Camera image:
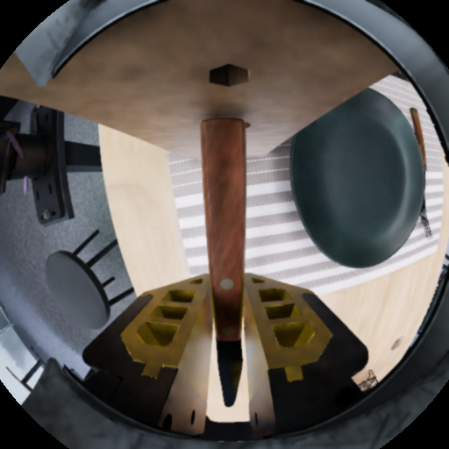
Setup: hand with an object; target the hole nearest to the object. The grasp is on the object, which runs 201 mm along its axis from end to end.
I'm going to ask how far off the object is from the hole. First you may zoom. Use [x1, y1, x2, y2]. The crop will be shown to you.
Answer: [100, 70, 330, 300]
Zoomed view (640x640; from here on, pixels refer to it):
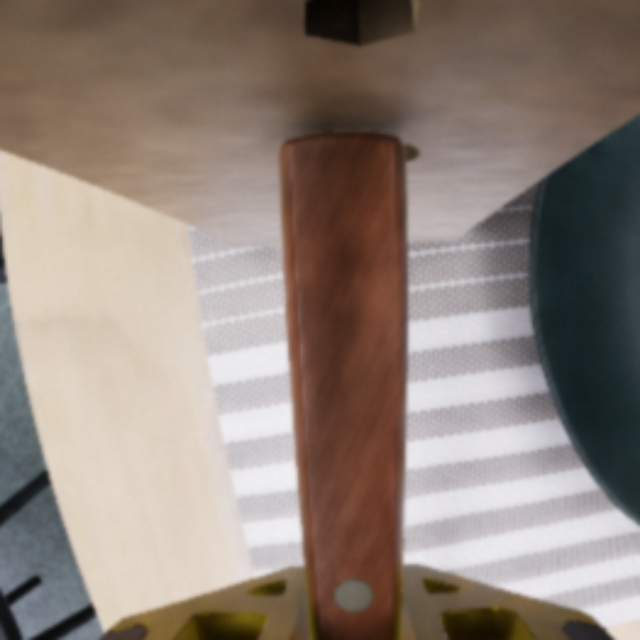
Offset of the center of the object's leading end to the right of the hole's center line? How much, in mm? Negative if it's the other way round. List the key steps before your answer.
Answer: Leading end at (341, 133), hole at (362, 155)
Gap along the axis ≈ 0.6 mm
Pushed straight in, it lands at (341, 129)
Its miss has a component of 19.7 px to the left
Scale that way ≈ 7.04 px/mm
Offset = 19.7 / 7.04 = 2.8 mm
Answer: -2.8
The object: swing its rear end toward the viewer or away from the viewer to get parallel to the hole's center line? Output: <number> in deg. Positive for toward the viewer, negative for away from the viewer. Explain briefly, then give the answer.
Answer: Leading end at (341, 133)
50 mm back along its center line: (352, 501)
If it were straight, that would be at (352, 501)
The difference has a component of 0.2 px away from the viewer
At about 2.59 px/mm, that's 0.2 / 2.59 = 0.1 mm
Its rear end leans asin(0.1 / 50) = 0° that way
Answer: 0
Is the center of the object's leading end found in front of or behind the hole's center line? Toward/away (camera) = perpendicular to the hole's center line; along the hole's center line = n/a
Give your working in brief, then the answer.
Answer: Leading end at (341, 133), hole at (362, 155)
Gap along the axis ≈ 0.6 mm
Pushed straight in, it lands at (341, 129)
Its miss has a component of 25.6 px toward the viewer
Scale that way ≈ 2.07 px/mm
Offset = 25.6 / 2.07 = 12.4 mm
Answer: In front
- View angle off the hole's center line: 73°
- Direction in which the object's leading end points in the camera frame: [-0.03, -0.97, -0.23]
